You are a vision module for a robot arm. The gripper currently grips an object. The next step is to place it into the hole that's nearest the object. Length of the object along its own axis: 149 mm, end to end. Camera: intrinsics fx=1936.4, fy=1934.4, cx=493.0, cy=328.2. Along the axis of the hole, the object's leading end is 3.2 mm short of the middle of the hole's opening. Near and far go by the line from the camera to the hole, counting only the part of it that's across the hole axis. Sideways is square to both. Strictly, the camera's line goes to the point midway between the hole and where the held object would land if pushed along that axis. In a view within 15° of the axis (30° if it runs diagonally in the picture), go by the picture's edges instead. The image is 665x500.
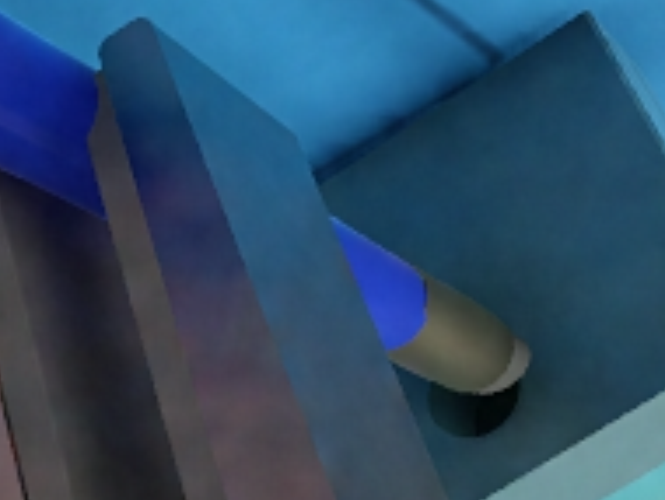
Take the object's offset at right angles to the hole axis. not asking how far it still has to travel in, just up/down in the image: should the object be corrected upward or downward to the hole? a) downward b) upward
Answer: a
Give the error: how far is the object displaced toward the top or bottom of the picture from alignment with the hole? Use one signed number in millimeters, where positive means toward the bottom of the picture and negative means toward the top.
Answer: -3.7 mm
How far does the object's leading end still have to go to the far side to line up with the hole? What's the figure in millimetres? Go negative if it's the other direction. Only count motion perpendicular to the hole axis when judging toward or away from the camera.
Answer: 2.1
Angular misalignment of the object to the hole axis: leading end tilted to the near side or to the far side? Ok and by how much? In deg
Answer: Far side, 1°
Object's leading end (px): (494, 364)
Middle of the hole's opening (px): (473, 392)
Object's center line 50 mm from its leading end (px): (270, 241)
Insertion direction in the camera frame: [0.38, 0.24, 0.90]
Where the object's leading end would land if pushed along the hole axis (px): (505, 370)
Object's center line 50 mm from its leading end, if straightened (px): (265, 231)
